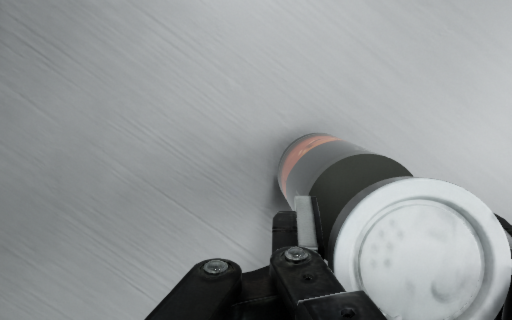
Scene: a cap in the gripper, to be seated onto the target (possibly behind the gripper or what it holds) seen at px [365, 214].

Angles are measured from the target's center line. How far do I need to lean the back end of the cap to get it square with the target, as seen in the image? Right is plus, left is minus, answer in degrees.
5.4°
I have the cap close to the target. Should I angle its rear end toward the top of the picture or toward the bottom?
Bottom
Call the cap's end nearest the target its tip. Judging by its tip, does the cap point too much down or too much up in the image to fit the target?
down
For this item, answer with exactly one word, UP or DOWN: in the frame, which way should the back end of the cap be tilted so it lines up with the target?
DOWN
